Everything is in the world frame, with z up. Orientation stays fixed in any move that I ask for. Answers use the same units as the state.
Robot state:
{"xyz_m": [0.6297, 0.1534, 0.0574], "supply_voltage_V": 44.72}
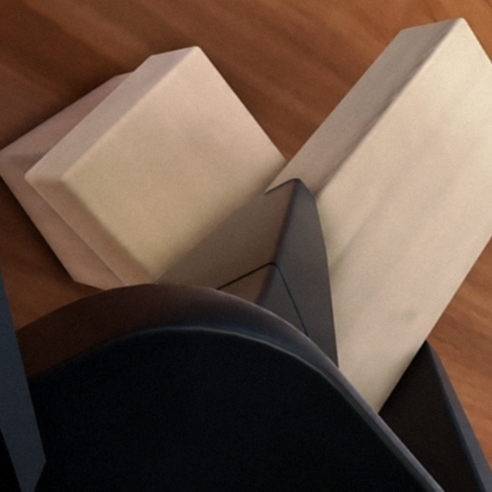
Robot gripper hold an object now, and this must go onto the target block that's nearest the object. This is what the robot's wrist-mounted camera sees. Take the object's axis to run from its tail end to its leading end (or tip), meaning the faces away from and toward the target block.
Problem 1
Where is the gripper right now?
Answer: [0.6297, 0.1534, 0.0574]
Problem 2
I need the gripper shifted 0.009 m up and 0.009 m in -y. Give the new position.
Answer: [0.6297, 0.1444, 0.0664]
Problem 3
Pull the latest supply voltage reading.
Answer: 44.72 V
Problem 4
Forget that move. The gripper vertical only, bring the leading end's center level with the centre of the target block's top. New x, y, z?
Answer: [0.6297, 0.1534, 0.0534]
